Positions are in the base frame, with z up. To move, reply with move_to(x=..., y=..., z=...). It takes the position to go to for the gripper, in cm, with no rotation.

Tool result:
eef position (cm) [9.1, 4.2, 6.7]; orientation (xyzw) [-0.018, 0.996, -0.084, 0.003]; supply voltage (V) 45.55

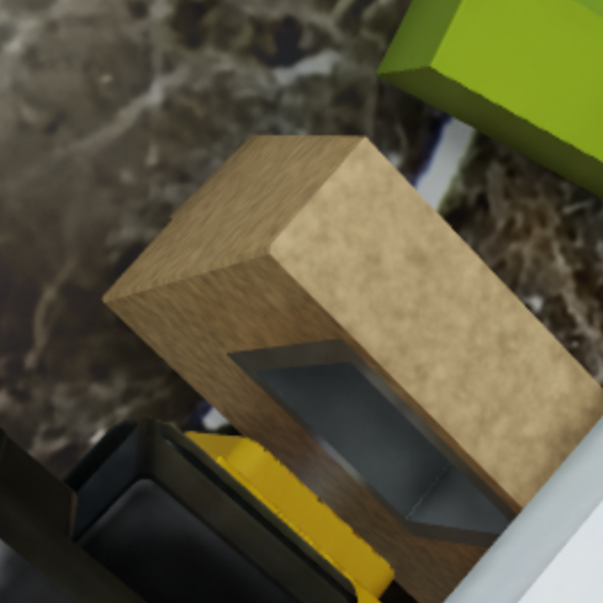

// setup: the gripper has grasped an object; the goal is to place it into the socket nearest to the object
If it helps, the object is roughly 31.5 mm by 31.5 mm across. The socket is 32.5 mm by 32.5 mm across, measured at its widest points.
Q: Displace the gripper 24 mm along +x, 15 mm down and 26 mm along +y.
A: move_to(x=11.5, y=6.8, z=5.2)
